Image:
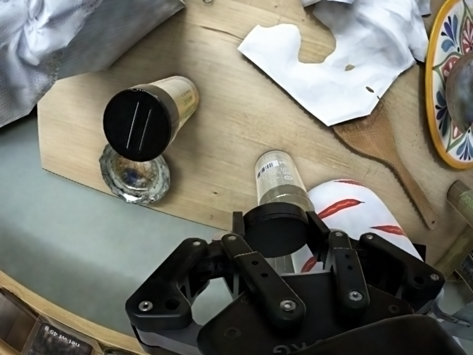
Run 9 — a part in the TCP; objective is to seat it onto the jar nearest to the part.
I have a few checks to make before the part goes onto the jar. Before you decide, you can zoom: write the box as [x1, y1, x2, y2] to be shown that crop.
[190, 100, 360, 270]
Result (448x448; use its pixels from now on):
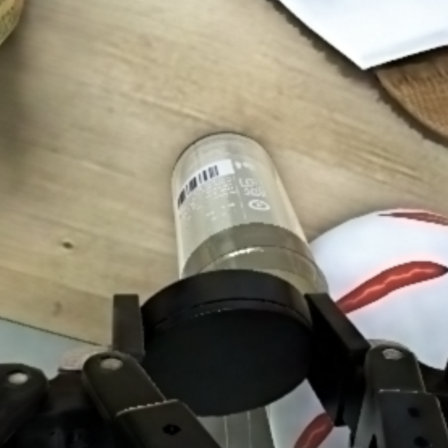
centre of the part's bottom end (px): [220, 332]
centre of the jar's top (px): [259, 325]
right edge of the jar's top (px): [331, 308]
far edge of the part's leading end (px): [231, 380]
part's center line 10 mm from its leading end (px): [224, 361]
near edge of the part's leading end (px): [205, 271]
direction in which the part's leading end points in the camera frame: [-0.02, -0.63, 0.77]
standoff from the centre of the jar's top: 12.0 mm
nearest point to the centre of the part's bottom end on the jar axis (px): [265, 352]
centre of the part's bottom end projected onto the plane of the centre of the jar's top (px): [216, 304]
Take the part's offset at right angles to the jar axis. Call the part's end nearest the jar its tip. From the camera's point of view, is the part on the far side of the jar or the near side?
The near side
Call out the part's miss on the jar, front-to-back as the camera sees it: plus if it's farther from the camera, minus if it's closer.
-11.3 mm
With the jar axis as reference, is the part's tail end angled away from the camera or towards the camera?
away
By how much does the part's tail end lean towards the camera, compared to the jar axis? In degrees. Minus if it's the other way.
-10.4
